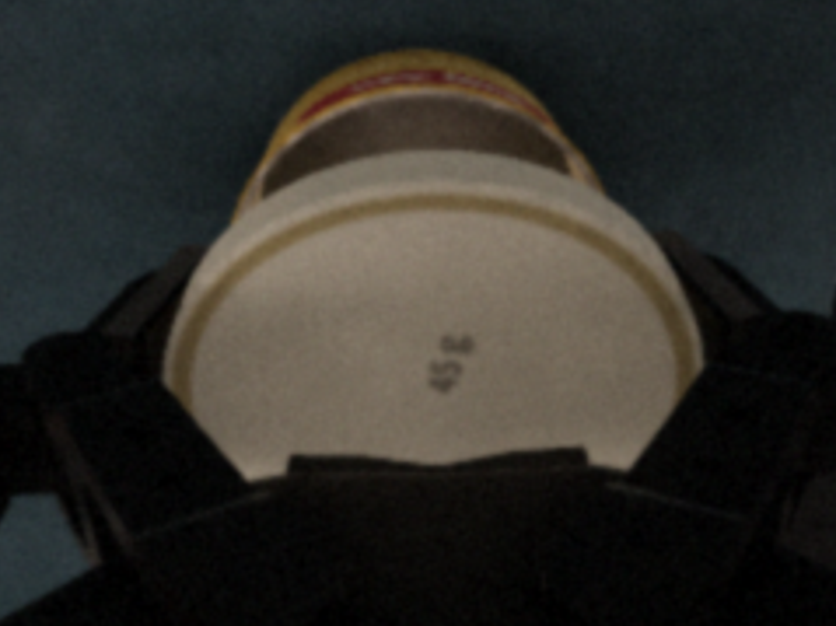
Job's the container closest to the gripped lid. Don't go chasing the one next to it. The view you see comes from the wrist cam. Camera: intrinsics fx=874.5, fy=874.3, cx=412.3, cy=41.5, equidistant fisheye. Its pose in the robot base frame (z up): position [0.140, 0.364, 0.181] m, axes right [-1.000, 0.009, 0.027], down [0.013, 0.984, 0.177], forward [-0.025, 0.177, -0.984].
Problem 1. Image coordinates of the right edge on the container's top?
(620, 257)
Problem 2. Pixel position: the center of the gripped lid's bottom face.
(433, 380)
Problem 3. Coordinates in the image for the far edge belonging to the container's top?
(438, 438)
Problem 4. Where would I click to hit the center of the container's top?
(424, 278)
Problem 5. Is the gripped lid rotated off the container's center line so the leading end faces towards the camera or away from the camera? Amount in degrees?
towards, 8°
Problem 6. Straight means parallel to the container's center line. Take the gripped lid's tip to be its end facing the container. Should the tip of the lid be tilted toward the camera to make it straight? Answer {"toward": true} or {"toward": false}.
{"toward": false}
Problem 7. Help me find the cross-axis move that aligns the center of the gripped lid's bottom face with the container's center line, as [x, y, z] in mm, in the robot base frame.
[0.0, -0.3, 0.0]
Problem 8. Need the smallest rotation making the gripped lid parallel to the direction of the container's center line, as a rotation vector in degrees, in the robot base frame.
[9, -1, 0]
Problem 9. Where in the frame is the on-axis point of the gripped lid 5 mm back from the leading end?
(434, 403)
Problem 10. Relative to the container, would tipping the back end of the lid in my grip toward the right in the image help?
Yes
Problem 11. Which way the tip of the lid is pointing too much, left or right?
It points too much to the right.
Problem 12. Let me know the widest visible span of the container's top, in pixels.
394 px
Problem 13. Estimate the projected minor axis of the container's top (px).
350 px
